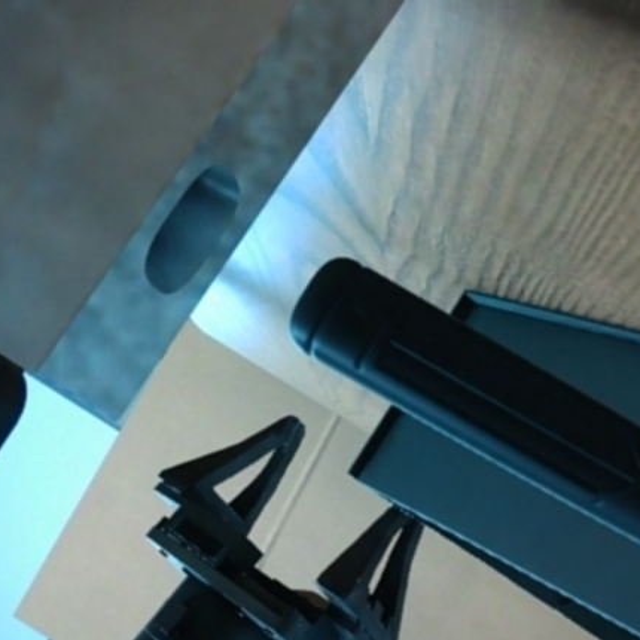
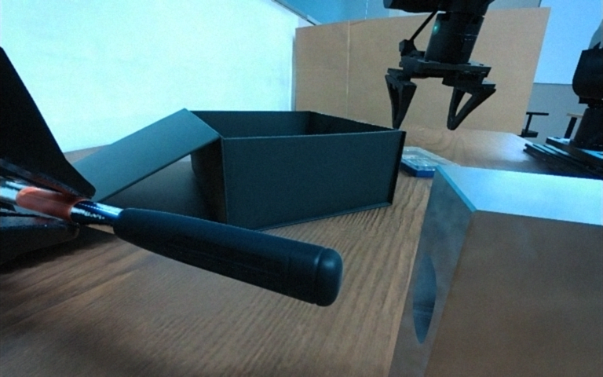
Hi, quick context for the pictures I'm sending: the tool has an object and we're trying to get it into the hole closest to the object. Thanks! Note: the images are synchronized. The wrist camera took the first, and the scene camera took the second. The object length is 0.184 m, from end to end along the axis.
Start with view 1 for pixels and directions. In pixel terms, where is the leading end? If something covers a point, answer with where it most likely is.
(306, 293)

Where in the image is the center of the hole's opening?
(194, 230)

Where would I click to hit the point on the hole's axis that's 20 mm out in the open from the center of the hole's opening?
(297, 288)

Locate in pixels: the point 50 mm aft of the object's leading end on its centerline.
(594, 458)

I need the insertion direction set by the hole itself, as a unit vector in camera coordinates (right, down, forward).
[-0.84, -0.47, 0.26]

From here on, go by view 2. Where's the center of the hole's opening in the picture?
(423, 296)

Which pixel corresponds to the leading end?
(340, 281)

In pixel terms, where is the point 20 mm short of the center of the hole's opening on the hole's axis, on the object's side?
(346, 282)

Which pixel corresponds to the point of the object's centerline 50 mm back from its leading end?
(194, 242)

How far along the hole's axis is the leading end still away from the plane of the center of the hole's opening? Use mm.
21.5 mm

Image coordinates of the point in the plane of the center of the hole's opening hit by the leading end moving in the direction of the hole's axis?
(422, 296)

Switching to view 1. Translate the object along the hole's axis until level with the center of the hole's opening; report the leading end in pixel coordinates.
(195, 230)

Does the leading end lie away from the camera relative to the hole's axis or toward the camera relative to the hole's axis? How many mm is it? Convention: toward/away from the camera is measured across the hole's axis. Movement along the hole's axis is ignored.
away, 0.4 mm

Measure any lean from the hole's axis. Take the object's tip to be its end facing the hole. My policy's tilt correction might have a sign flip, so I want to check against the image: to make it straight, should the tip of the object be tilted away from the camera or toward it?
The tip should be tilted away from the camera.

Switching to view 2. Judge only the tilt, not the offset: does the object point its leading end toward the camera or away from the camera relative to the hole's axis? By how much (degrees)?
toward, 7°
